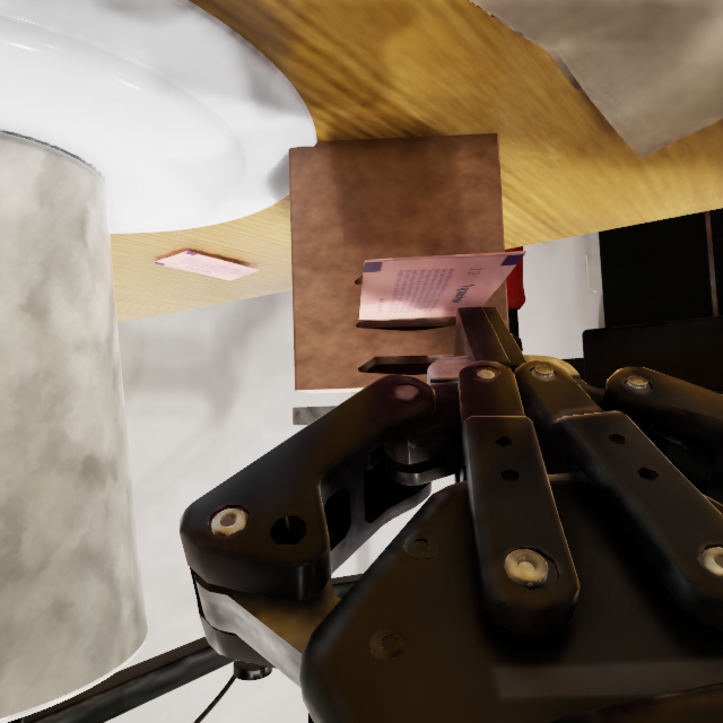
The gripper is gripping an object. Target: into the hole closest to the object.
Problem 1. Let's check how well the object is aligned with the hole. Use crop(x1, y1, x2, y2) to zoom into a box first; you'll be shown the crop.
crop(320, 160, 570, 410)
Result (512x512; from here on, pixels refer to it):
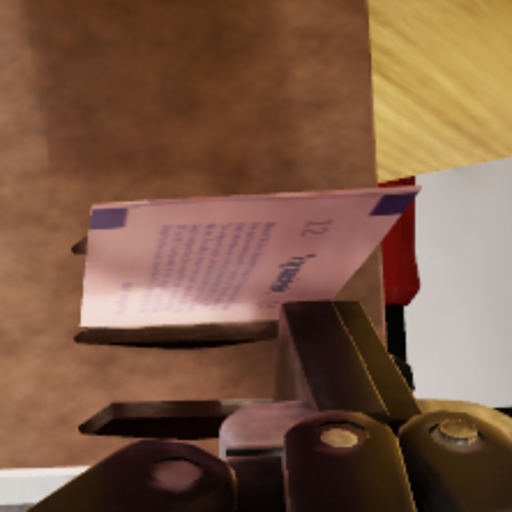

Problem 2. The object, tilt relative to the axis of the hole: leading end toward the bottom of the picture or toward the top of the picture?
down

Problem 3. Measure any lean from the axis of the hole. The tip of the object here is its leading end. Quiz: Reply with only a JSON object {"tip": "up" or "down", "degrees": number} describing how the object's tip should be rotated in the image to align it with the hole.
{"tip": "up", "degrees": 3}

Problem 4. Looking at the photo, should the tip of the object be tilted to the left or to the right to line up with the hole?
To the right.
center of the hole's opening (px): [198, 329]
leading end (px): [199, 322]
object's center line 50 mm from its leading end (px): [245, 227]
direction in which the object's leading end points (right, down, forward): [0.00, 0.13, 0.99]
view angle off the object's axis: 13°

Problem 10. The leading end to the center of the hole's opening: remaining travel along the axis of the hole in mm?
Hard to tell from nearly end-on: roughly 0 to 12 mm. A look from the side would settle it.
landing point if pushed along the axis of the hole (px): [195, 329]
